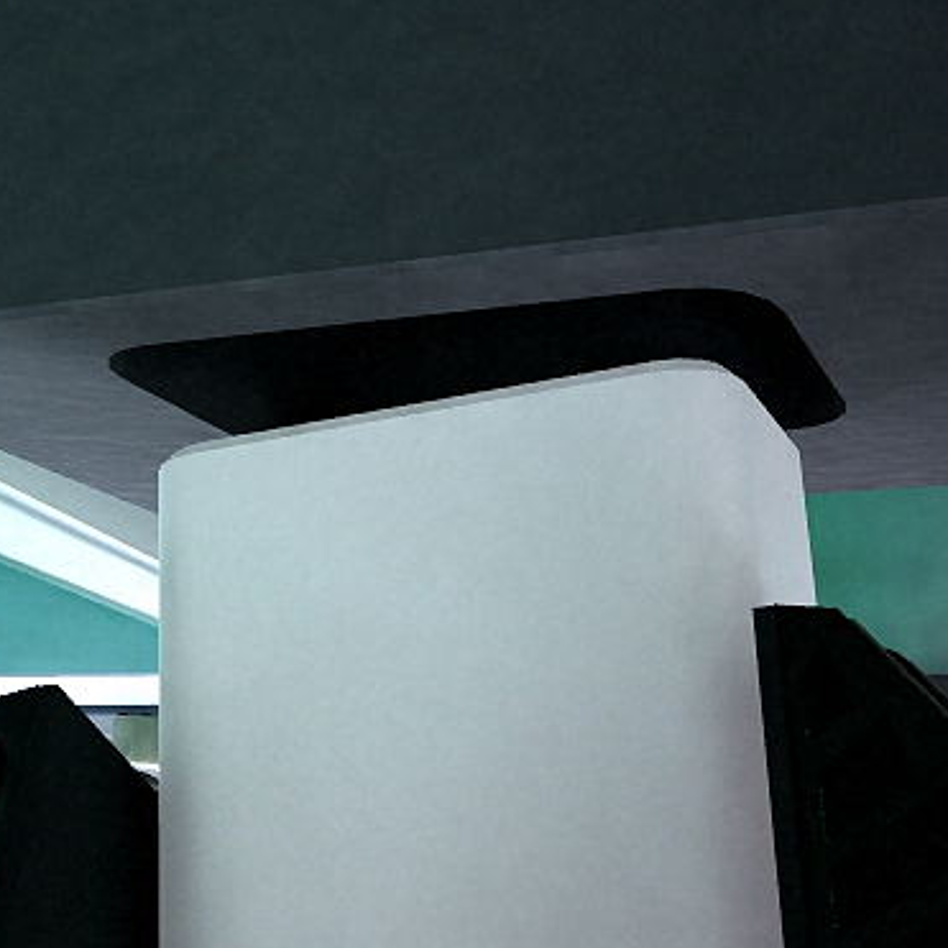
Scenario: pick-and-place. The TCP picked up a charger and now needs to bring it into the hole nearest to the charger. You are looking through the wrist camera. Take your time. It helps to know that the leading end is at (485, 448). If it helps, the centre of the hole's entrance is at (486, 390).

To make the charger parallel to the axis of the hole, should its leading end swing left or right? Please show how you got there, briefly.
Leading end at (485, 448)
20 mm back along its center line: (502, 749)
If it were straight, that would be at (477, 750)
The difference has a component of 25.2 px right
At about 15.69 px/mm, that's 25.2 / 15.69 = 1.6 mm
Its tail end leans asin(1.6 / 20) = 5° that way, so its leading end points left
Answer: Right
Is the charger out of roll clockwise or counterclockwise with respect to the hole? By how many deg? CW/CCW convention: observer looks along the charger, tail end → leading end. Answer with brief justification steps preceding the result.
Across its leading end, its midline runs from (227, 492) to (771, 400)
Matched to the hole, that would run from (228, 492) to (771, 400)
So it's rolled about 0°
Answer: 0°
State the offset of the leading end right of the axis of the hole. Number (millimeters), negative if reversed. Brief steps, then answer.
Leading end at (485, 448), hole at (486, 390)
Gap along the axis ≈ 4.1 mm
Pushed straight in, it lands at (486, 390)
Its miss has a component of 0.5 px right
Scale that way ≈ 14.81 px/mm
Offset = 0.5 / 14.81 = 0.0 mm
Answer: 0.0
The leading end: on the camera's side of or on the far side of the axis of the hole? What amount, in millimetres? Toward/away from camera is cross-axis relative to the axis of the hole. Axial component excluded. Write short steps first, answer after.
Leading end at (485, 448), hole at (486, 390)
Gap along the axis ≈ 4.1 mm
Pushed straight in, it lands at (486, 390)
Its miss has a component of 0.2 px towards the camera
Scale that way ≈ 4.3 px/mm
Offset = 0.2 / 4.3 = 0.0 mm
Answer: 0.0 mm
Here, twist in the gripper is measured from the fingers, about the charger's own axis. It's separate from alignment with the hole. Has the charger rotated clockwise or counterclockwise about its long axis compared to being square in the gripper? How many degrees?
7° counterclockwise
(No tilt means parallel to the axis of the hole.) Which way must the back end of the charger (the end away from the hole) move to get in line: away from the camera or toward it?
Away from the camera
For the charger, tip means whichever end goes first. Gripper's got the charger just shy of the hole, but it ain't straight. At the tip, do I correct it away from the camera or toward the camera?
Toward
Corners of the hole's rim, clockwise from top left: (72, 352), (761, 278), (860, 424), (294, 468)
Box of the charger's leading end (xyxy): [131, 339, 810, 530]
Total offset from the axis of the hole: 0.0 mm
